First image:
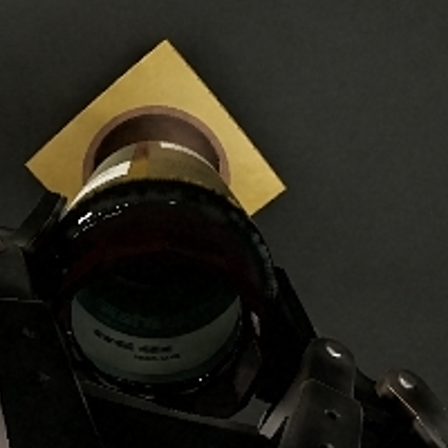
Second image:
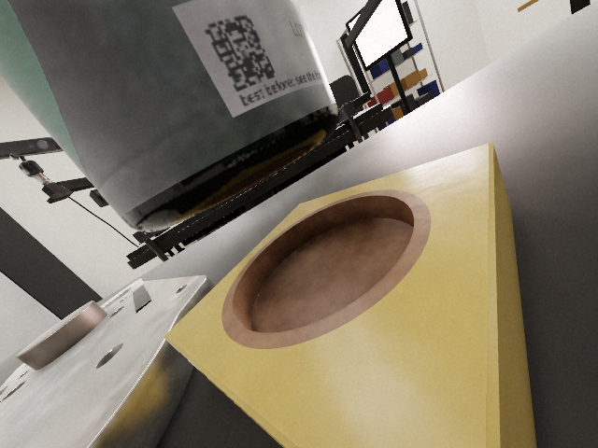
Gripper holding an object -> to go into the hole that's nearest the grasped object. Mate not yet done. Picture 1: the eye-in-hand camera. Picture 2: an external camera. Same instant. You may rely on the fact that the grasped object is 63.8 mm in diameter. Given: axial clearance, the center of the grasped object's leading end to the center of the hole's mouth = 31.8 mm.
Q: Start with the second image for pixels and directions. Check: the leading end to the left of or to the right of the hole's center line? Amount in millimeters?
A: left, 5.8 mm
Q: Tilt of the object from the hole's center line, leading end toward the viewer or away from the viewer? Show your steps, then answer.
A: Leading end at [246, 178]
30 mm back along its center line: [186, 75]
If it were straight, that would be at [180, 80]
The difference has a component of 1.8 px toward the viewer
At about 1.84 px/mm, that's 1.8 / 1.84 = 1.0 mm
Its tail end leans asin(1.0 / 30) = 2° that way, so its leading end points away from the viewer
Answer: away
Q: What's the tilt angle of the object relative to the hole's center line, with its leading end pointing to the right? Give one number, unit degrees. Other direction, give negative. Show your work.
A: Leading end at [246, 178]
30 mm back along its center line: [186, 75]
If it were straight, that would be at [180, 80]
The difference has a component of 7.6 px to the right
At about 3.83 px/mm, that's 7.6 / 3.83 = 2.0 mm
Its tail end leans asin(2.0 / 30) = 4° that way, so its leading end points to the left
Answer: -4
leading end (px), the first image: [155, 211]
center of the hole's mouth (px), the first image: [155, 180]
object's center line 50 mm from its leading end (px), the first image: [156, 251]
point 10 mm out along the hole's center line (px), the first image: [154, 185]
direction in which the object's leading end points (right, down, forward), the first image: [0.02, -0.27, 0.96]
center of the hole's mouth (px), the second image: [312, 247]
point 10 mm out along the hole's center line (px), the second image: [298, 225]
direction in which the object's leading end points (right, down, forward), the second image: [0.45, 0.83, 0.34]
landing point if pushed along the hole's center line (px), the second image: [299, 257]
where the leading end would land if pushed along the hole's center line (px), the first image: [157, 191]
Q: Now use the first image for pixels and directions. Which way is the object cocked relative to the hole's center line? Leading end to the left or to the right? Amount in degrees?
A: left, 1°
